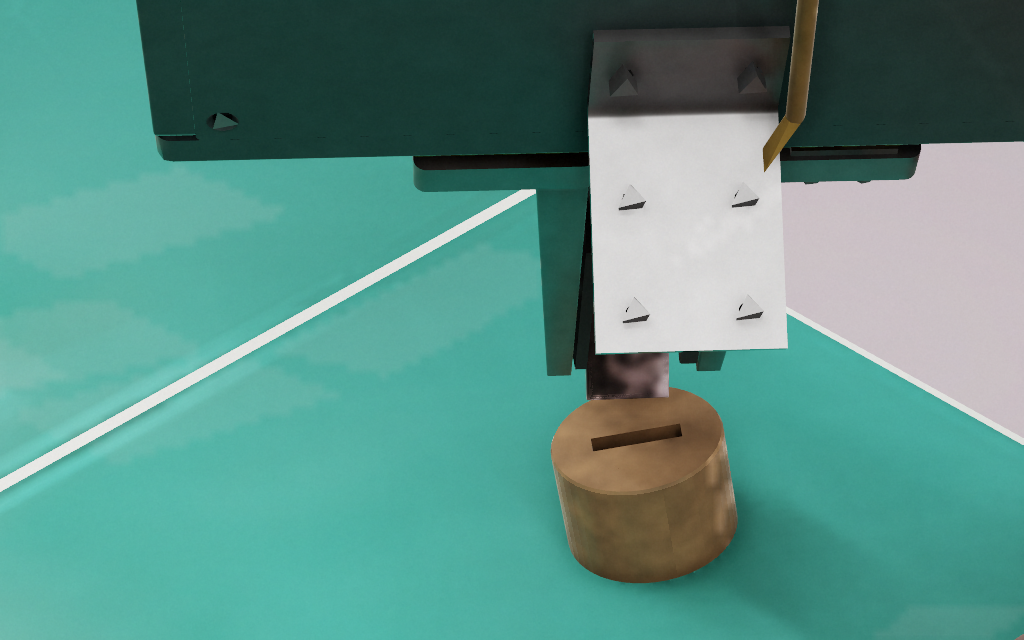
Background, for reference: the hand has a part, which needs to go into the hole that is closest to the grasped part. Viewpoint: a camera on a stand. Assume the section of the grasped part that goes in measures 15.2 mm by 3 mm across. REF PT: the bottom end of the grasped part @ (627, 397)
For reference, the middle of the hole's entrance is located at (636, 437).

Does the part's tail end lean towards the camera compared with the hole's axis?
no

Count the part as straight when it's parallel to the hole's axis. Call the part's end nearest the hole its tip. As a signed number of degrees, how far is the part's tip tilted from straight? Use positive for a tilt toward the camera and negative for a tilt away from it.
+20°

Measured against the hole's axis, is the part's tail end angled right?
yes

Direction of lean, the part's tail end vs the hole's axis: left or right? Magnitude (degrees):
right, 9°

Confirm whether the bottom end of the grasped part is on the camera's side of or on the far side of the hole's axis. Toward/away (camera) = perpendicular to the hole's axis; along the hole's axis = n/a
far side

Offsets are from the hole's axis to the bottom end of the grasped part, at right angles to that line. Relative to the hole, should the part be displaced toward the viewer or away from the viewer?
Toward the viewer
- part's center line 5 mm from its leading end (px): (627, 369)
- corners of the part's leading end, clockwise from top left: (585, 396), (667, 393), (669, 398), (586, 401)
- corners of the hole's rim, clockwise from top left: (590, 438), (680, 423), (682, 436), (592, 451)
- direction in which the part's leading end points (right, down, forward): [0.02, 0.97, 0.25]
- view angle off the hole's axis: 53°
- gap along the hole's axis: 5 mm
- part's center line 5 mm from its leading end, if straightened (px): (623, 374)
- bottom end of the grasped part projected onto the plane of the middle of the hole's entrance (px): (631, 420)
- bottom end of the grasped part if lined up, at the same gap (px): (632, 414)
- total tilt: 22°
